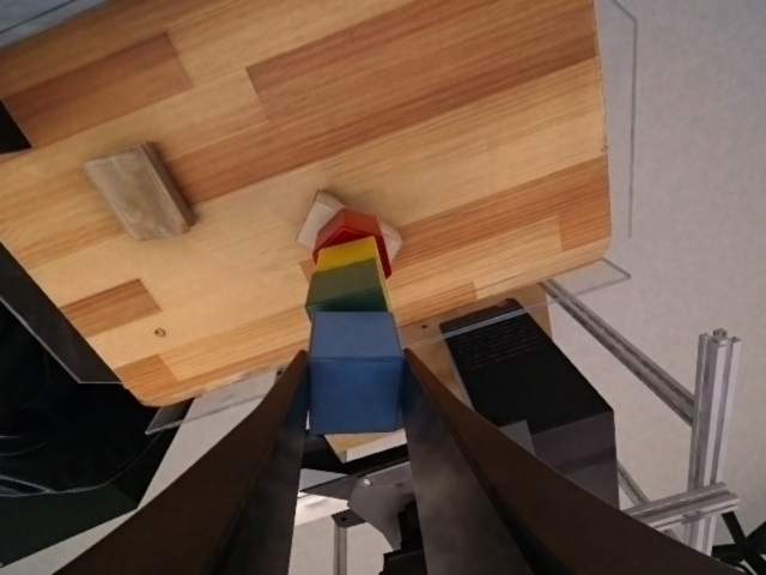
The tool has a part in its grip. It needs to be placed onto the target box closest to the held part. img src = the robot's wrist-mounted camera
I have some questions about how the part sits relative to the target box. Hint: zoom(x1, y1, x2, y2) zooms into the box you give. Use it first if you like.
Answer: zoom(270, 250, 460, 440)
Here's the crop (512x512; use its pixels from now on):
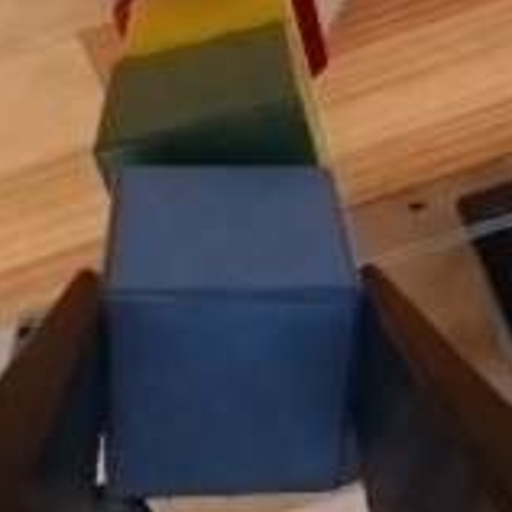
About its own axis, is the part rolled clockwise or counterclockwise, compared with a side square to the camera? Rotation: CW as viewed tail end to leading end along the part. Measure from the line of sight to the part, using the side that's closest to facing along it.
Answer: clockwise
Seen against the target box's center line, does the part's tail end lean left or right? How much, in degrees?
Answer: 1° right
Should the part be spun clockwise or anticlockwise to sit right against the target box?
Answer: anticlockwise
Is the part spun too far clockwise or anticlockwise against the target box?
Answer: clockwise
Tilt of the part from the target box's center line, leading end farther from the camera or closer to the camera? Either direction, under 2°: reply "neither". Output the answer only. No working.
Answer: neither
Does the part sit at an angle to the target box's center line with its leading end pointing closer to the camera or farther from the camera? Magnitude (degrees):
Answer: 1° closer
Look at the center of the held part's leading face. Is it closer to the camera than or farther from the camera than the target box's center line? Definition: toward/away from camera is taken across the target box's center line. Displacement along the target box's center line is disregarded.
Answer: farther
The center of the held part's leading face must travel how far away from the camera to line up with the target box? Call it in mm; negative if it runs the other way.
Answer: -5.2
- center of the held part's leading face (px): (222, 259)
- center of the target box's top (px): (222, 212)
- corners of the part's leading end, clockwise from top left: (114, 162), (334, 163), (318, 344), (119, 348)
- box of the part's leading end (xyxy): [114, 162, 334, 348]
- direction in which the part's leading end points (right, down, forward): [-0.10, -0.45, 0.89]
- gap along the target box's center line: 3.8 mm
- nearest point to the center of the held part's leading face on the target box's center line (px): (223, 227)
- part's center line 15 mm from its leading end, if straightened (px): (224, 329)
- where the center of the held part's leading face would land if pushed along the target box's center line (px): (222, 243)
